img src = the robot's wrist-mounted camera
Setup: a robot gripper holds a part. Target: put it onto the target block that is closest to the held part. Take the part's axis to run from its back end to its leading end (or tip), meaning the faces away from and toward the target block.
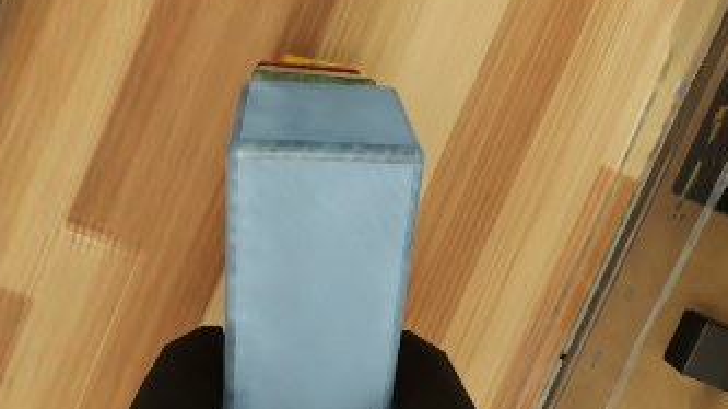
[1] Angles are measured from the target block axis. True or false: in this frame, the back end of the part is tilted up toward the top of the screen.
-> False
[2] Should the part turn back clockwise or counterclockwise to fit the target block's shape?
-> clockwise
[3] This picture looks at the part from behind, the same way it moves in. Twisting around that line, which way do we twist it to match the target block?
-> Clockwise.
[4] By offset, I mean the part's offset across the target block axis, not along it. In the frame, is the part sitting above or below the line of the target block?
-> Above
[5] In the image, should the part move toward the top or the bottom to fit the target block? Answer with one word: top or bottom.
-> bottom
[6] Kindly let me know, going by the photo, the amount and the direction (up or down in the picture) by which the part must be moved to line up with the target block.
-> Down, 2 mm
